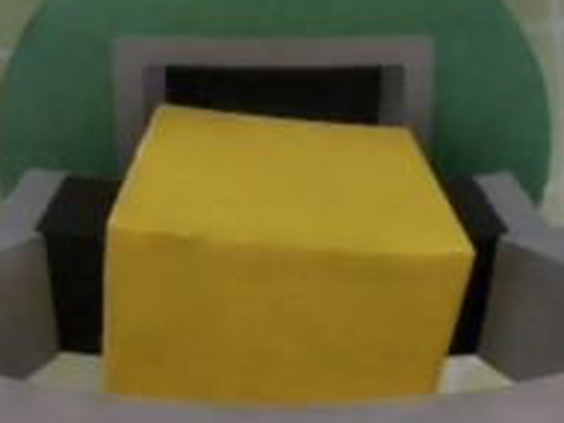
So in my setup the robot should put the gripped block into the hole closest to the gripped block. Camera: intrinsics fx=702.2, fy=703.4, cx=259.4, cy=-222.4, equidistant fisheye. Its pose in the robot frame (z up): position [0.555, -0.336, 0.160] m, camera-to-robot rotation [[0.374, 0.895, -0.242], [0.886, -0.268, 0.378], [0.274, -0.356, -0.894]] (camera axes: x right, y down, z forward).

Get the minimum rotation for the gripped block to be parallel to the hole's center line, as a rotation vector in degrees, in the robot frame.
[0, 0, 0]
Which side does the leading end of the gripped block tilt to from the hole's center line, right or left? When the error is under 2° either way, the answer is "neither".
neither
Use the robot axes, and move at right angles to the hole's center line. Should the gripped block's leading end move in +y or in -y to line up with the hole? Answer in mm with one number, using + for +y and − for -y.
2.3
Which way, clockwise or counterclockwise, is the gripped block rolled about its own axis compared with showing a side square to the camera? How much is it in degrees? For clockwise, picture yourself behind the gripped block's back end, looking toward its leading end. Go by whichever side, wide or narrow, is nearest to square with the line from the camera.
Clockwise, 5.9°
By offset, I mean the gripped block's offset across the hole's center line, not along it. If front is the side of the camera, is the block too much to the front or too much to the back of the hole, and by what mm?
Too much to the back, 6.4 mm.
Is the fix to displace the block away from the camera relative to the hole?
No
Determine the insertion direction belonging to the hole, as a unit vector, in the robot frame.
[-0.16, 0.37, -0.92]
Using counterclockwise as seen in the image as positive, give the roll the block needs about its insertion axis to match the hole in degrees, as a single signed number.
6.3
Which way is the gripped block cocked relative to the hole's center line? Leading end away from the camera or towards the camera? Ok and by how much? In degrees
Away, 0.4°
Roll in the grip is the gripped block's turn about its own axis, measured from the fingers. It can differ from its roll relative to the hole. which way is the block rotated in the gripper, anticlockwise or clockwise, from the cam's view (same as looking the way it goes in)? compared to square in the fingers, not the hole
clockwise
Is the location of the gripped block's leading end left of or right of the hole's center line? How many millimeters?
Left, 0.4 mm
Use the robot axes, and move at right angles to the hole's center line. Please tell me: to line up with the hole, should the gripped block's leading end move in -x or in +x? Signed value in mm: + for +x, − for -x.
-5.7
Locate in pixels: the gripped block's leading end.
[269, 225]
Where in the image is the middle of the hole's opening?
[272, 185]
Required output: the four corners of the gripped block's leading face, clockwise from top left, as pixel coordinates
[157, 100], [410, 125], [368, 323], [140, 301]
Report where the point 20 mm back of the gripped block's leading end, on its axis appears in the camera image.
[267, 308]
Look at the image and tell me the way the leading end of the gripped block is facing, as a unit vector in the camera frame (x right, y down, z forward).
[0.02, 0.10, 1.00]
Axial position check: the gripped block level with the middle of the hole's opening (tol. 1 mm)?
Yes
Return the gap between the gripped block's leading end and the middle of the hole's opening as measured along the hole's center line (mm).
0.7 mm
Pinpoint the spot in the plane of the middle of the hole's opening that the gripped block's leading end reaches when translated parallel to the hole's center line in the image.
[269, 223]
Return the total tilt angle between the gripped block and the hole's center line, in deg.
0.4°
